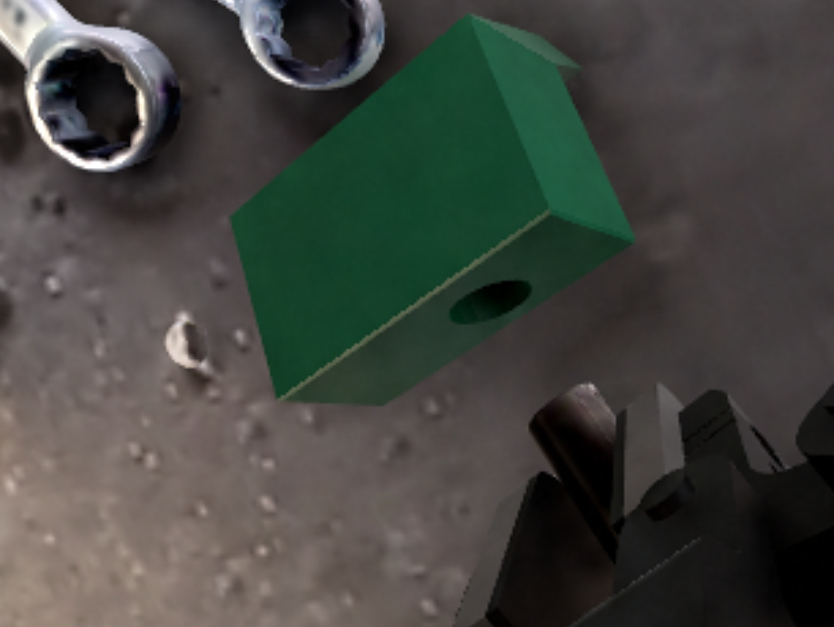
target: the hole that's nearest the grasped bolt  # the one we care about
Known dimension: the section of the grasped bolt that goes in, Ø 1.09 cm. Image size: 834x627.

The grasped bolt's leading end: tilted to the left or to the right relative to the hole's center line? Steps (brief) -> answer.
Leading end at (560, 407)
10 mm back along its center line: (600, 467)
If it were straight, that would be at (586, 476)
The difference has a component of 15.9 px to the right
At about 7.52 px/mm, that's 15.9 / 7.52 = 2.1 mm
Its tail end leans asin(2.1 / 10) = 12° that way, so its leading end points to the left
Answer: Left
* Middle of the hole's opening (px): (490, 302)
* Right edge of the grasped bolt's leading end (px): (593, 385)
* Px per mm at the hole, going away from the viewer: 2.6
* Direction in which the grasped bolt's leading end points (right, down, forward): [-0.53, -0.73, 0.43]
